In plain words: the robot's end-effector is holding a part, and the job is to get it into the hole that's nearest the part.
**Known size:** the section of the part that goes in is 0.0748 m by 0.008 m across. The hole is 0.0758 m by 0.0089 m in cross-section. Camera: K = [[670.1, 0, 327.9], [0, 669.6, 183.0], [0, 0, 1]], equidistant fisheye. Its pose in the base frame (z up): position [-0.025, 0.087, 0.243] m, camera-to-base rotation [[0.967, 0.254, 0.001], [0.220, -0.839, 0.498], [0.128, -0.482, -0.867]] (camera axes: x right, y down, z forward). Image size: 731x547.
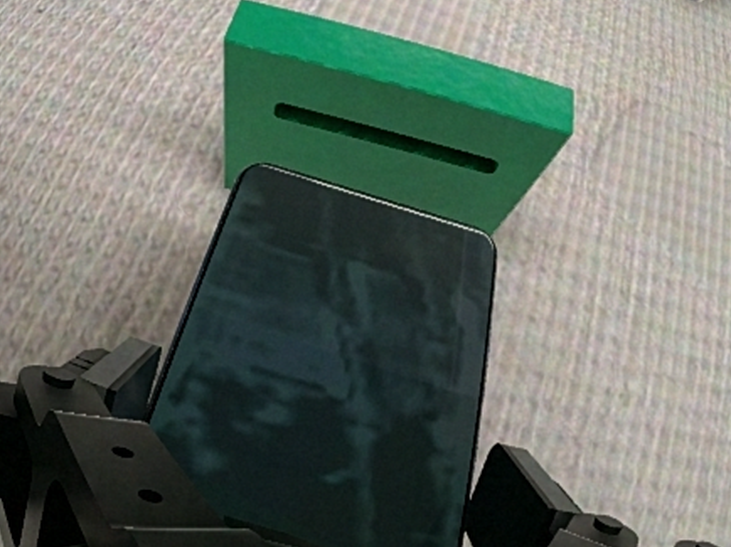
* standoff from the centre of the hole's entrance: 33.0 mm
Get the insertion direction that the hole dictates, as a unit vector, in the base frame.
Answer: [0.00, 1.00, 0.00]
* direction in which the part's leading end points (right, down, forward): [0.22, -0.75, 0.63]
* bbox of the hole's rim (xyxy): [273, 100, 501, 175]
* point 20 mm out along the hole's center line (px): [375, 190]
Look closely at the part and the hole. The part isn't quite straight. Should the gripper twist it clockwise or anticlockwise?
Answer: anticlockwise
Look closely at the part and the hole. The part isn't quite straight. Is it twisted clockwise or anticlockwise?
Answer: clockwise
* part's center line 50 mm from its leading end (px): [334, 360]
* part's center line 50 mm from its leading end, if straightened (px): [334, 372]
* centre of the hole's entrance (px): [386, 138]
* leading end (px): [373, 199]
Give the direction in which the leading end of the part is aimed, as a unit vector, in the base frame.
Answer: [0.02, 0.99, -0.16]
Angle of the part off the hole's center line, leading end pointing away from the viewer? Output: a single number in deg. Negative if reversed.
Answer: +9
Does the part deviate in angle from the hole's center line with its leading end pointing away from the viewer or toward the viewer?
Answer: away
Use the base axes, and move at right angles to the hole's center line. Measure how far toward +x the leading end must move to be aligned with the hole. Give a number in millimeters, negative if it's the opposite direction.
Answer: +1.4
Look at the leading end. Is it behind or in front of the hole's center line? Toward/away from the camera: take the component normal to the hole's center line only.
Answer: in front
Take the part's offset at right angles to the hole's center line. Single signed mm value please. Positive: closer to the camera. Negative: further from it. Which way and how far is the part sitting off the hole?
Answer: 17.1
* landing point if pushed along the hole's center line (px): [393, 107]
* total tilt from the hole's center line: 9°
